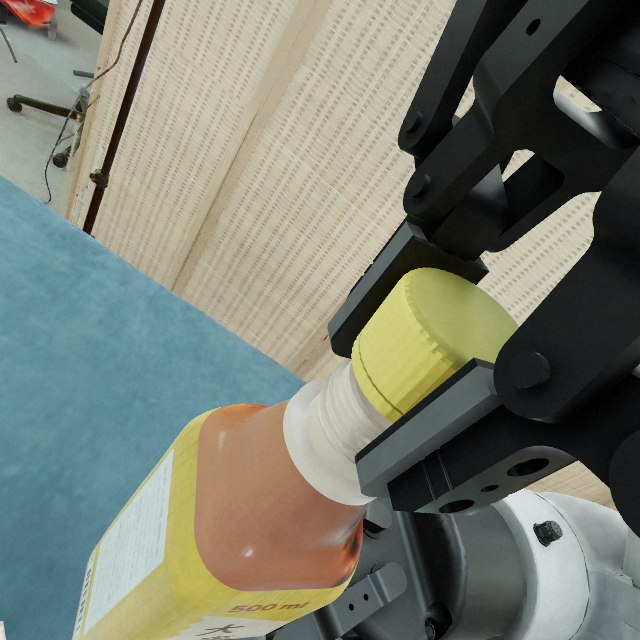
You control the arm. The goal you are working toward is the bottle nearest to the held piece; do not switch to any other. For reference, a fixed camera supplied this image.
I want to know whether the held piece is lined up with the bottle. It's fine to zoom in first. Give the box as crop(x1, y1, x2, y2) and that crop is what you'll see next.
crop(340, 240, 600, 500)
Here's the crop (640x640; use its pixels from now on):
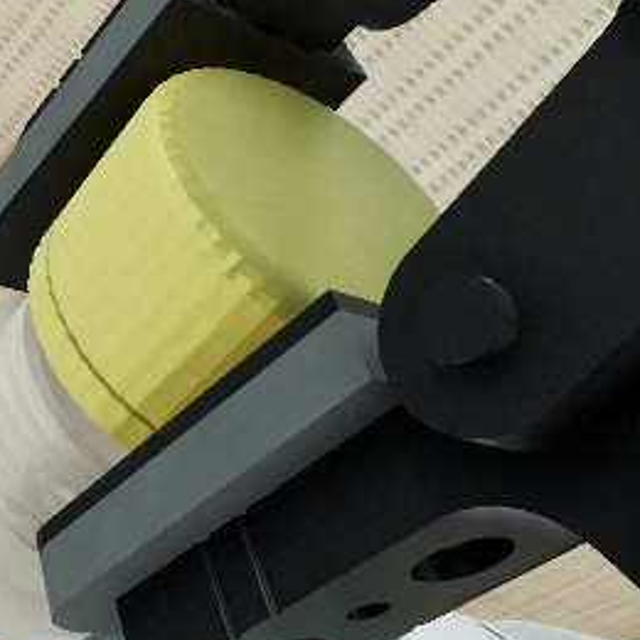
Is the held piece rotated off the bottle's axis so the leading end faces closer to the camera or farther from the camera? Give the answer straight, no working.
farther
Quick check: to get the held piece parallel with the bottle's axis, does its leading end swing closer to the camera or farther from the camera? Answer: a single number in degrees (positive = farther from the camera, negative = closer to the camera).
-7
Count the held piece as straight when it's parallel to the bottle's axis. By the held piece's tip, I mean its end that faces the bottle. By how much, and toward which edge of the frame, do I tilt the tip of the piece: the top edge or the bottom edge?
5° toward the top edge
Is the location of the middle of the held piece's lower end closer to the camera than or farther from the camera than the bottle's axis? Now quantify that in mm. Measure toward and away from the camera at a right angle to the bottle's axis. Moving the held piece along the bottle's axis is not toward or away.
0.0 mm
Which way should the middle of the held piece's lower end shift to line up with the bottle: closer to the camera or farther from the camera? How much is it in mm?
0.0 mm
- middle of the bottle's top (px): (129, 383)
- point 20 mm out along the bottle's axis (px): (279, 256)
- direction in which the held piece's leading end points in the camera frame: [-0.41, 0.66, 0.62]
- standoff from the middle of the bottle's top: 6.5 mm
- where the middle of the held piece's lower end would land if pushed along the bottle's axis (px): (129, 383)
